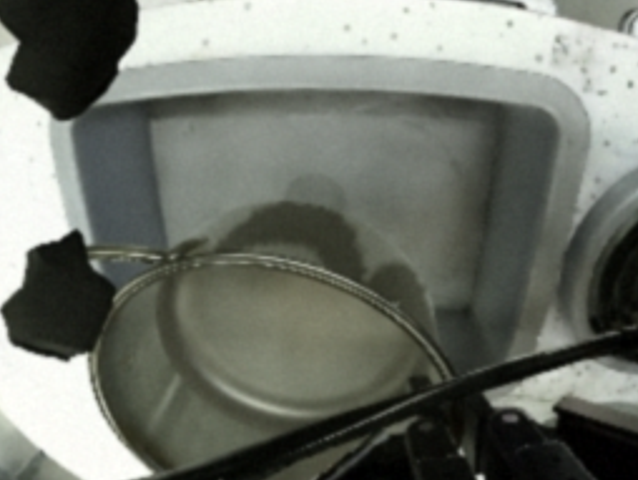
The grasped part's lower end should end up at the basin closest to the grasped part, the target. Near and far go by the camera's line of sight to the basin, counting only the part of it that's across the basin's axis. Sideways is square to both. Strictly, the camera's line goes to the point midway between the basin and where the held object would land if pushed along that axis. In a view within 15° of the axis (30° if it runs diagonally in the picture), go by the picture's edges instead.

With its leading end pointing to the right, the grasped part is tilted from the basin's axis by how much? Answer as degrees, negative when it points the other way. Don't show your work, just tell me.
2
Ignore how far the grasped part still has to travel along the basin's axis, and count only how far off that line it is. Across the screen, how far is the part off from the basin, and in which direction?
7.1 mm to the right
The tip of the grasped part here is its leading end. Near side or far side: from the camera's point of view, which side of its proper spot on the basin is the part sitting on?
Far side
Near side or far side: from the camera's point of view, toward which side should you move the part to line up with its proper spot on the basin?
Near side
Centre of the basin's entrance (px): [298, 258]
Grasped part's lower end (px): [295, 321]
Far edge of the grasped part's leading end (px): [272, 400]
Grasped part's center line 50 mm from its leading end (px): [270, 405]
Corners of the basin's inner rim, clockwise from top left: [64, 109], [567, 110], [499, 389], [132, 369]
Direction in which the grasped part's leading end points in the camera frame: [0.03, -0.60, 0.80]
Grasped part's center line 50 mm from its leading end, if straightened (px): [274, 406]
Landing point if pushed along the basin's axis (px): [306, 282]
